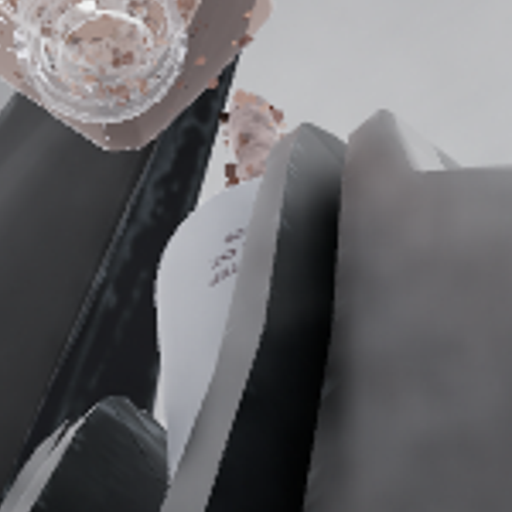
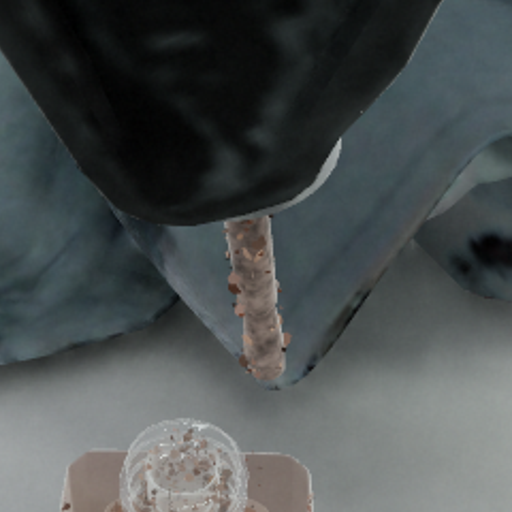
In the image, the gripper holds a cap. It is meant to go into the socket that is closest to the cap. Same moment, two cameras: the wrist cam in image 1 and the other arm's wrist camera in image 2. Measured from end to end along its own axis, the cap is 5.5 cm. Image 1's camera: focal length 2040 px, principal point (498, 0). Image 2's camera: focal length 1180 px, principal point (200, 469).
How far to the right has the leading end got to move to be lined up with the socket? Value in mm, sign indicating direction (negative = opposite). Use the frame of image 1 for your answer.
-8

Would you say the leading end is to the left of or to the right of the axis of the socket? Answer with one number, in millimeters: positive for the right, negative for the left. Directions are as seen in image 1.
8

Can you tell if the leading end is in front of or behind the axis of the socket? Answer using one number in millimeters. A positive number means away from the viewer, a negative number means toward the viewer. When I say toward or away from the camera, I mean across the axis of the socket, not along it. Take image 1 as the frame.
4

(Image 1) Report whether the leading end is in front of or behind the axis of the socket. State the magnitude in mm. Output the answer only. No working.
4 mm behind

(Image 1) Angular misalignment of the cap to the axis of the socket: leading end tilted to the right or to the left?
Right

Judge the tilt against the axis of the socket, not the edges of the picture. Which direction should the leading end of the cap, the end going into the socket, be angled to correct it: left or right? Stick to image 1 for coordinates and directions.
left

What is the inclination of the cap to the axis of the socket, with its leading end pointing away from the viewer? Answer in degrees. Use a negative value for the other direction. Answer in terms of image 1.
6
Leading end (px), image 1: (246, 108)
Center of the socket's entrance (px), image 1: (106, 59)
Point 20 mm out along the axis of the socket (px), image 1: (150, 200)
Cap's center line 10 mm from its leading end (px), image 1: (258, 170)
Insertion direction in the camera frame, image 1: [-0.30, -0.42, 0.86]
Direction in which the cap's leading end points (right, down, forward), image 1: [-0.19, -0.36, 0.92]
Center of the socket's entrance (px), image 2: (182, 462)
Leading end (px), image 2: (263, 369)
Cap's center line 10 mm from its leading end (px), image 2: (253, 292)
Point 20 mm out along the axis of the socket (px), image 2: (181, 310)
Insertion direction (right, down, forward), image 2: [-0.01, 0.58, 0.81]
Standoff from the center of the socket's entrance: 7 mm
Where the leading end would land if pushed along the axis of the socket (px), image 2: (260, 420)
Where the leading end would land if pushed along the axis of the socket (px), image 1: (227, 61)

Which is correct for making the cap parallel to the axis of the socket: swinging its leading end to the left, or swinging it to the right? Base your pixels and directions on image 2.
Left

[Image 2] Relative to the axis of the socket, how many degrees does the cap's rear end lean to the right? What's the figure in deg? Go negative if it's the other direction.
-8
